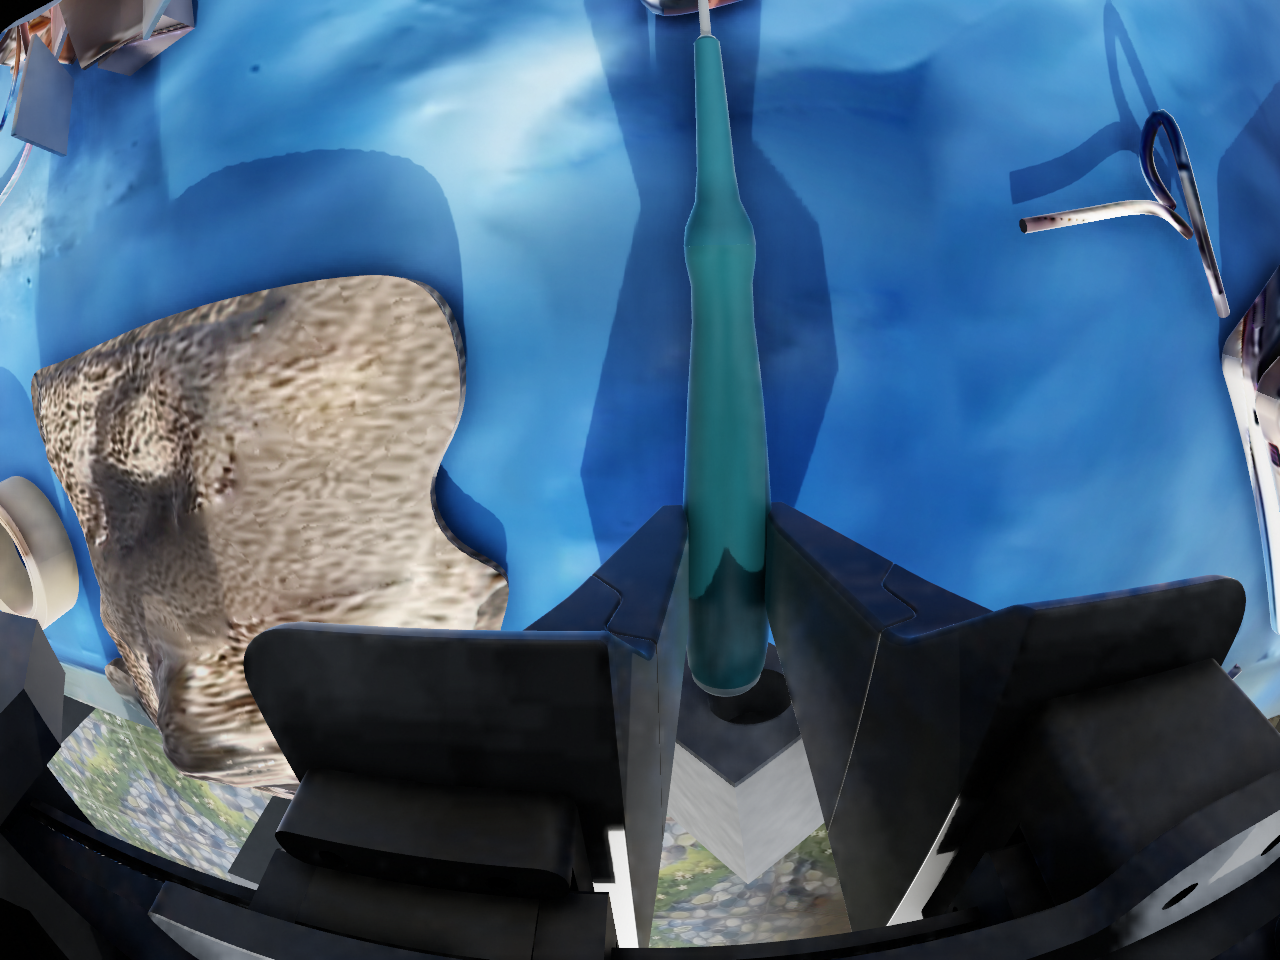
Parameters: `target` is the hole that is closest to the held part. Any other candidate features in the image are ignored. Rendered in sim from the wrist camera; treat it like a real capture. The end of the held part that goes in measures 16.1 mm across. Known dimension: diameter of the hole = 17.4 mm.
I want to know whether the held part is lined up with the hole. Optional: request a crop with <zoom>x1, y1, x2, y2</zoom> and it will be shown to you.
<zoom>550, 430, 920, 800</zoom>
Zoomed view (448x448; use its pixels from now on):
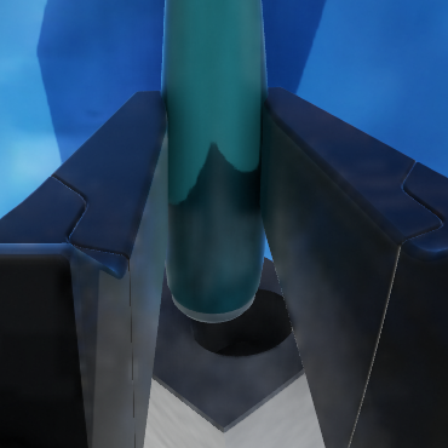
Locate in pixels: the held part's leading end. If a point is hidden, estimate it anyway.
[213, 303]
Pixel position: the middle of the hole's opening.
[243, 320]
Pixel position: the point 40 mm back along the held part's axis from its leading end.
[214, 77]
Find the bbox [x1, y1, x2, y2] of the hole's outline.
[190, 288, 296, 356]
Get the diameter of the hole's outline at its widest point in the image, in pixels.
106 px
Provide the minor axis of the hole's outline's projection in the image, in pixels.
67 px
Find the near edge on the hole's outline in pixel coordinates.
[248, 355]
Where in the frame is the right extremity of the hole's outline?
[295, 312]
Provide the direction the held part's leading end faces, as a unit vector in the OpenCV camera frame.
[0.06, 0.94, 0.34]
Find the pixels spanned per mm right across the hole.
6.1
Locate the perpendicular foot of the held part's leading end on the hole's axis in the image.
[241, 307]
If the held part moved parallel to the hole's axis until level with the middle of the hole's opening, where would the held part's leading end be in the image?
[215, 316]
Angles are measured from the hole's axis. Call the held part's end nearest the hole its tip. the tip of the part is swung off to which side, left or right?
left
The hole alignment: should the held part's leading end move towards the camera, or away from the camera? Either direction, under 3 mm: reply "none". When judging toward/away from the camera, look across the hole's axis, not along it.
none
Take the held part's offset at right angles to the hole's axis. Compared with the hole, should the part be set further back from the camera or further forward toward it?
Further forward
